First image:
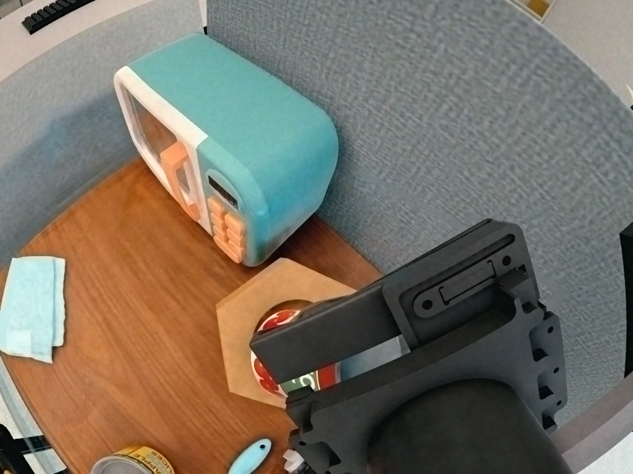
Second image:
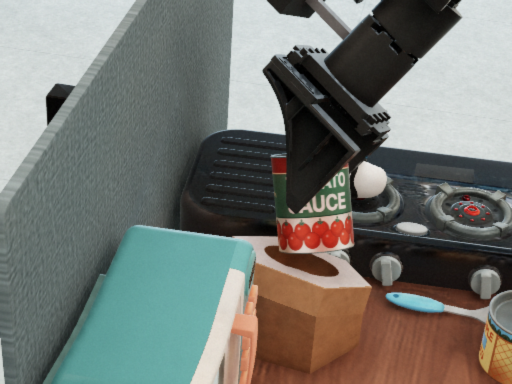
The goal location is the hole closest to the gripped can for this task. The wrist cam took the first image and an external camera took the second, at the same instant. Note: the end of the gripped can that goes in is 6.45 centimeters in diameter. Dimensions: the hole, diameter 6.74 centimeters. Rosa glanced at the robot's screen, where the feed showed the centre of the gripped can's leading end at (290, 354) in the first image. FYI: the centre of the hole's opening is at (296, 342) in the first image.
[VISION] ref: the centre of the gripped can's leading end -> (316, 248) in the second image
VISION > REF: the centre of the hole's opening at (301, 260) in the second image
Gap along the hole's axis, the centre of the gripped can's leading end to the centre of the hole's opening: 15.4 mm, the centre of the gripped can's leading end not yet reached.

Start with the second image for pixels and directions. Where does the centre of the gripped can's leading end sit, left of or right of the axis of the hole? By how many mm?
right, 8.9 mm

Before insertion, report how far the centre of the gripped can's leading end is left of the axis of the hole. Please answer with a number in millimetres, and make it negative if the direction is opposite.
-8.9

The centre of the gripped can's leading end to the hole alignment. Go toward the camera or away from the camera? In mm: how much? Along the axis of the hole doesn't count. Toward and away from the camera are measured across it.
away, 2.7 mm

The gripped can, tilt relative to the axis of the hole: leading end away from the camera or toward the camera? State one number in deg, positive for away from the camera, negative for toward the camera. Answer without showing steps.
-5.9

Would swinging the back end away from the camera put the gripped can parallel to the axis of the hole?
no
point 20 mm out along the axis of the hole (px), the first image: (304, 350)
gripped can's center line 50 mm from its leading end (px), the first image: (339, 360)
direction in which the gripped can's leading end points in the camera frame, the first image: [-0.64, 0.21, 0.74]
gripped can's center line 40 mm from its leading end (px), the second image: (312, 201)
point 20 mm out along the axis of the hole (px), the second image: (308, 239)
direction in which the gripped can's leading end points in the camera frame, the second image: [0.08, 0.99, 0.08]
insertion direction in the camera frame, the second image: [-0.30, 0.93, 0.21]
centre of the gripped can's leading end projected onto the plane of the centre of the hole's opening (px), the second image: (311, 264)
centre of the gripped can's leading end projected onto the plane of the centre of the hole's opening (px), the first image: (285, 348)

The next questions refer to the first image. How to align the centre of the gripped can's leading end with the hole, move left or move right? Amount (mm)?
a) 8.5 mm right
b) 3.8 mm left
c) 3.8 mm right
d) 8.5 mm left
a

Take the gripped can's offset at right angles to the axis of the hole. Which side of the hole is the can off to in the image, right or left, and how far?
Left, 8.5 mm

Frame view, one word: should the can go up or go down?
up

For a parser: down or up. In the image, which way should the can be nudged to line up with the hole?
up
